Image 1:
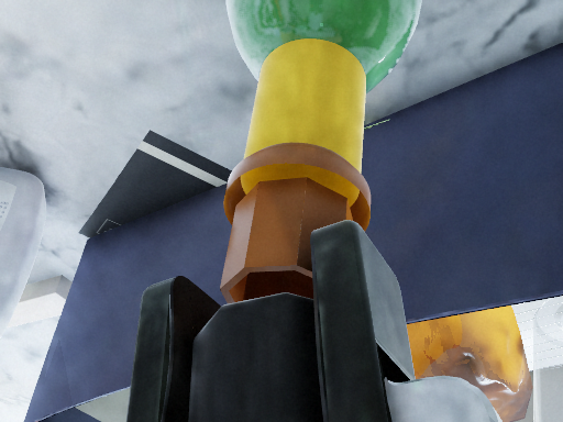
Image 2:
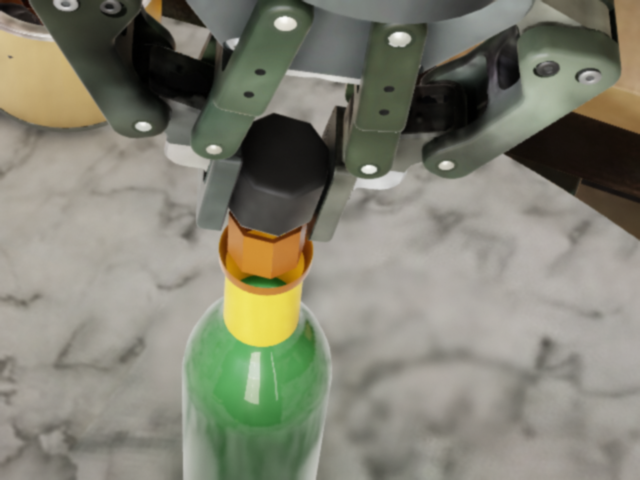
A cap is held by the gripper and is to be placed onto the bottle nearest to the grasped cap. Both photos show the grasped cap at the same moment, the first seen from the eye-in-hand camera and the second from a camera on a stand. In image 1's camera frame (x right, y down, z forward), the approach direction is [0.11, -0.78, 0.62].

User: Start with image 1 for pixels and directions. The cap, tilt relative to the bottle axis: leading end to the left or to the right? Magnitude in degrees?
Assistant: Left, 8.5°
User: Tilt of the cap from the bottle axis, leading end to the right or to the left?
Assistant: Left
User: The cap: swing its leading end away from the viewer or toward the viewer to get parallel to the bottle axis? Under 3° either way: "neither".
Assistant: neither
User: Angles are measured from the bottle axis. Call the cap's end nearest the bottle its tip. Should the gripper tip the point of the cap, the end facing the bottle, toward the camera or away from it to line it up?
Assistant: Toward the camera
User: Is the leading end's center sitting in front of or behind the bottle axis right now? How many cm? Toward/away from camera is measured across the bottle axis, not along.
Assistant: In front, 0.01 cm
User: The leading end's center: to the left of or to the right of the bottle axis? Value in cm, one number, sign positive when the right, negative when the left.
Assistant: -0.05
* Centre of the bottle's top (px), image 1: (285, 300)
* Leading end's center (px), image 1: (278, 333)
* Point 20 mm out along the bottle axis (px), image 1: (270, 416)
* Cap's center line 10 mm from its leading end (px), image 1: (280, 392)
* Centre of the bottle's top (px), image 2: (268, 210)
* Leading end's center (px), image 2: (268, 196)
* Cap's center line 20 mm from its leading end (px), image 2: (282, 155)
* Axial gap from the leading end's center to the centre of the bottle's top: 0.62 cm
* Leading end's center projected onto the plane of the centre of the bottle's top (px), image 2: (267, 209)
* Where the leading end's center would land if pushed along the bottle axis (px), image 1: (282, 300)
